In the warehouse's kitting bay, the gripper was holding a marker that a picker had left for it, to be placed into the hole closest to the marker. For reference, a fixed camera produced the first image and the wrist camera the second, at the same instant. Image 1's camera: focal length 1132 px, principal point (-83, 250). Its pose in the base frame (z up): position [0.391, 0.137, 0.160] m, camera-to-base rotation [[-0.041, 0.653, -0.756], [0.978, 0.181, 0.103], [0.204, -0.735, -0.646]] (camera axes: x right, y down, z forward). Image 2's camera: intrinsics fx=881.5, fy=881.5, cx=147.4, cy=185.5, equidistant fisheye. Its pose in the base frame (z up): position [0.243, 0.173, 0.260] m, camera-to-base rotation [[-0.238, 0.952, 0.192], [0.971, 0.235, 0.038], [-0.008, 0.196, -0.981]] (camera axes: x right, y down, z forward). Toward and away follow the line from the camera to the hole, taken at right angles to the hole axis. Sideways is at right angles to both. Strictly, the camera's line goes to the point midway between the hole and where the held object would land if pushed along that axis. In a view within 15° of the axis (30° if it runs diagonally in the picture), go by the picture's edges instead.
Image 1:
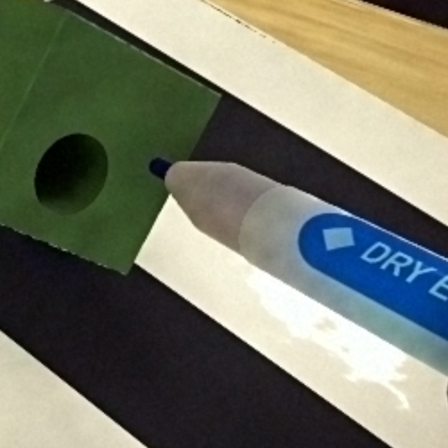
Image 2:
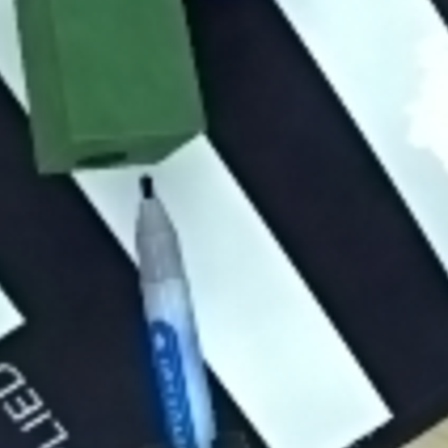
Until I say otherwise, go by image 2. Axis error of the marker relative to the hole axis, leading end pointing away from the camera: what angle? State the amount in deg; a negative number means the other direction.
-1
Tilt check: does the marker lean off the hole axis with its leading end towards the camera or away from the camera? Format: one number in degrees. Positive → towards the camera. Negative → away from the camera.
1
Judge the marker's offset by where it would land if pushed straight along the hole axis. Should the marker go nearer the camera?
No
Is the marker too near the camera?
Yes
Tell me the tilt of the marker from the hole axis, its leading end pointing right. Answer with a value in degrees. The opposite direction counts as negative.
-1
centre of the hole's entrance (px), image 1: (71, 174)
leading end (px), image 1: (153, 164)
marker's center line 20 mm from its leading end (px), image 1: (261, 220)
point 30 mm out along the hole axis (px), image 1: (222, 262)
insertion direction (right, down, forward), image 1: [-0.41, -0.36, 0.84]
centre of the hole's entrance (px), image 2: (102, 159)
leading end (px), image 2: (144, 175)
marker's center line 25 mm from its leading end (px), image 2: (167, 295)
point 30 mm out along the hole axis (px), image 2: (125, 301)
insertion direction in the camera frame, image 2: [-0.17, -0.97, 0.17]
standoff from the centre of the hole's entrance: 5.3 mm
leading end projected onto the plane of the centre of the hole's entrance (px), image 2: (140, 150)
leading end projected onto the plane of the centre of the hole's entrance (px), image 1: (129, 151)
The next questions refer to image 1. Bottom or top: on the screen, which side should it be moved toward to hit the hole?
bottom
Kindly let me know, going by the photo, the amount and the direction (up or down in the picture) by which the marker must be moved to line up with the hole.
Down, 6.0 mm
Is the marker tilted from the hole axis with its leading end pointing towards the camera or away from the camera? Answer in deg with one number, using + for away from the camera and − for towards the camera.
-1
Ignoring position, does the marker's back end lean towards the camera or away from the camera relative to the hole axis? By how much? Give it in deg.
away, 1 degree
